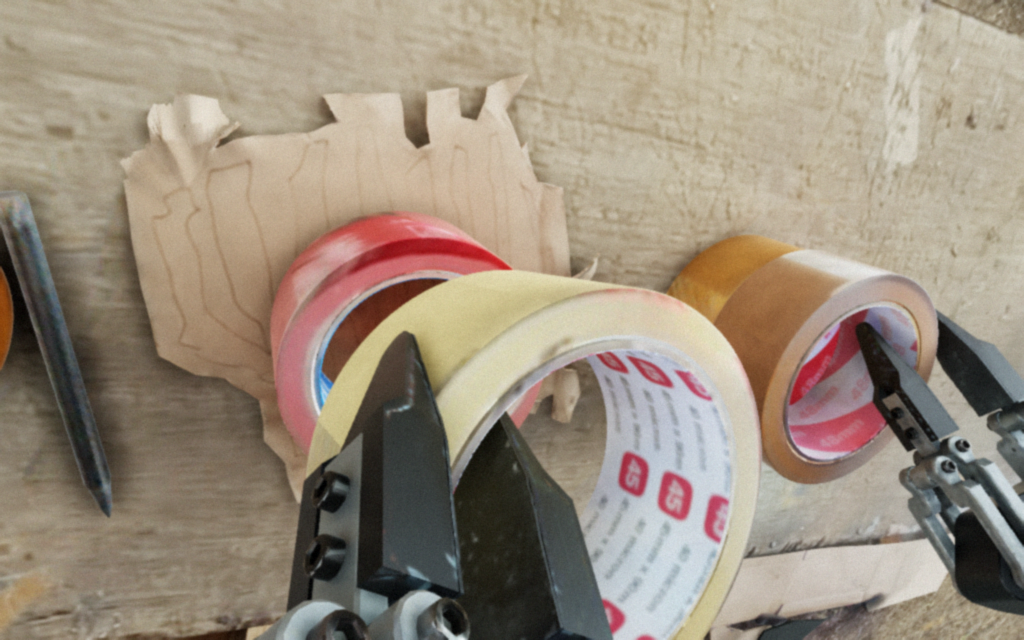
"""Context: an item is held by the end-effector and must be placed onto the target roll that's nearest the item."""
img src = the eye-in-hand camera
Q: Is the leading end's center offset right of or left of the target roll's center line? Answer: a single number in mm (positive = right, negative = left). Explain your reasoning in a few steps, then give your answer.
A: Leading end at (497, 456), target roll at (423, 373)
Gap along the axis ≈ 69.4 mm
Pushed straight on, it lands at (430, 355)
Its miss has a component of 8.2 px right
Scale that way ≈ 2.69 px/mm
Offset = 8.2 / 2.69 = 3.0 mm
Final answer: +3.0

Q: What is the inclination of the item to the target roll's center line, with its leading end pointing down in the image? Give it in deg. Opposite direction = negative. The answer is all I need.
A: +10

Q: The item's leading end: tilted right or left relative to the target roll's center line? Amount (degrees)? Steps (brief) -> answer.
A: Leading end at (497, 456)
30 mm back along its center line: (561, 500)
If it were straight, that would be at (543, 526)
The difference has a component of 19.6 px right
At about 4.11 px/mm, that's 19.6 / 4.11 = 4.8 mm
Its tail end leans asin(4.8 / 30) = 9° that way, so its leading end points left
Final answer: Left, 9 deg

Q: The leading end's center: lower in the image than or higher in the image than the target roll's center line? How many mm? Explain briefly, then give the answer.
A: Leading end at (497, 456), target roll at (423, 373)
Gap along the axis ≈ 69.4 mm
Pushed straight on, it lands at (430, 355)
Its miss has a component of 16.5 px up in the image
Scale that way ≈ 2.46 px/mm
Offset = 16.5 / 2.46 = 6.7 mm
Final answer: Higher, 6.7 mm

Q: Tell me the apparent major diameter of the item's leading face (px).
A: 386 px

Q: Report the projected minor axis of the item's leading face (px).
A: 309 px

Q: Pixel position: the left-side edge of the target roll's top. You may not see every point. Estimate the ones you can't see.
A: (276, 398)

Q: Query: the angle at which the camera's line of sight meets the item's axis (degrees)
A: 36 deg

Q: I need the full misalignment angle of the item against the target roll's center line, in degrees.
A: 14 deg
